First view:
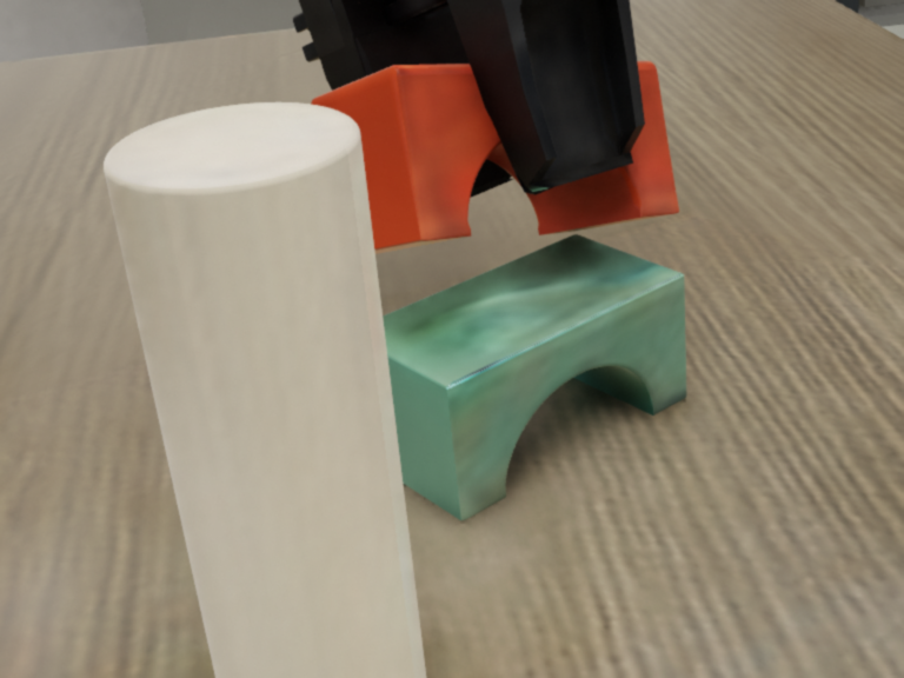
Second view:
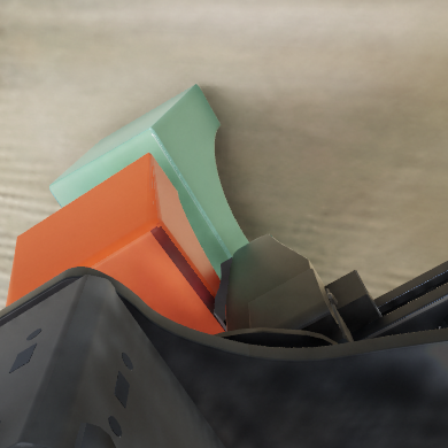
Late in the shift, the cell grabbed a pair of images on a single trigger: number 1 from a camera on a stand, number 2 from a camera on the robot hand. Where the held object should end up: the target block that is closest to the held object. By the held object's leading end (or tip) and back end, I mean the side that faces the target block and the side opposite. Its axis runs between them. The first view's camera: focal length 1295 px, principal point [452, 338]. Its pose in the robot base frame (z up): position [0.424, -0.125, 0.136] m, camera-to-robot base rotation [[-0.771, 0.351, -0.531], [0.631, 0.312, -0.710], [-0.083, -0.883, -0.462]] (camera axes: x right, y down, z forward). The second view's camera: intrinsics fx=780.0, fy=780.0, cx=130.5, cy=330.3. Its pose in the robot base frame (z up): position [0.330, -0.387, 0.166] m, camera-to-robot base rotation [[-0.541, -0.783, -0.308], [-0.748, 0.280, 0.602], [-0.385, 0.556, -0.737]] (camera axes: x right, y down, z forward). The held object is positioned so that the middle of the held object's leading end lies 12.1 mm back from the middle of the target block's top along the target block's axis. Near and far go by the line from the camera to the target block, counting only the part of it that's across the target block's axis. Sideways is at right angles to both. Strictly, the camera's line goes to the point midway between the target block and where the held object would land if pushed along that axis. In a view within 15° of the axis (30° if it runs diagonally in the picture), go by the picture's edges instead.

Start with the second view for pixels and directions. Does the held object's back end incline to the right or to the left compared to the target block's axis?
right

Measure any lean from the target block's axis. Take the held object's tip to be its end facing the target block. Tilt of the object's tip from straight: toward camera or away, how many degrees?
Away, 14°

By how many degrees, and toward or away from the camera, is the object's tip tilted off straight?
14 degrees, away from the camera.

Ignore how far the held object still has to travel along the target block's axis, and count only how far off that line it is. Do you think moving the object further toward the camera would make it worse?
Yes

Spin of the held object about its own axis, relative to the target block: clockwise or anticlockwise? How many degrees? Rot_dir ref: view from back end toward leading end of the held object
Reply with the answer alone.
2 deg clockwise

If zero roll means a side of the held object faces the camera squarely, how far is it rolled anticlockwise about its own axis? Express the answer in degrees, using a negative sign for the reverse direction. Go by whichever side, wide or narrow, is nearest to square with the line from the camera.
25

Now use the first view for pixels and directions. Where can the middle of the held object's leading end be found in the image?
[508, 235]

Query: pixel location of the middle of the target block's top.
[519, 300]

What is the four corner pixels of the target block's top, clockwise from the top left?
[342, 331], [576, 231], [688, 272], [447, 387]

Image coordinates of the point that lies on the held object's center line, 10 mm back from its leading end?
[501, 182]

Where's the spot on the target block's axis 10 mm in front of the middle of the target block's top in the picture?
[516, 252]

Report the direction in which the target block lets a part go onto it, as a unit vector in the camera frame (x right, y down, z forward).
[0.08, 0.88, 0.46]

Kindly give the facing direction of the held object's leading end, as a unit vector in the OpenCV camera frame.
[0.13, 0.99, 0.04]

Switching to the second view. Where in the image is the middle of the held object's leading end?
[165, 302]

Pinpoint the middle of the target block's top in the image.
[170, 273]

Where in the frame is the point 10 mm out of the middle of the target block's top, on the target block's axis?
[154, 297]

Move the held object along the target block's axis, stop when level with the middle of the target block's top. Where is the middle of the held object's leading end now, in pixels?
[184, 273]

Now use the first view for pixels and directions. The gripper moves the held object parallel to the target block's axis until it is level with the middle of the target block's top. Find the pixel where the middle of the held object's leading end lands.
[512, 293]
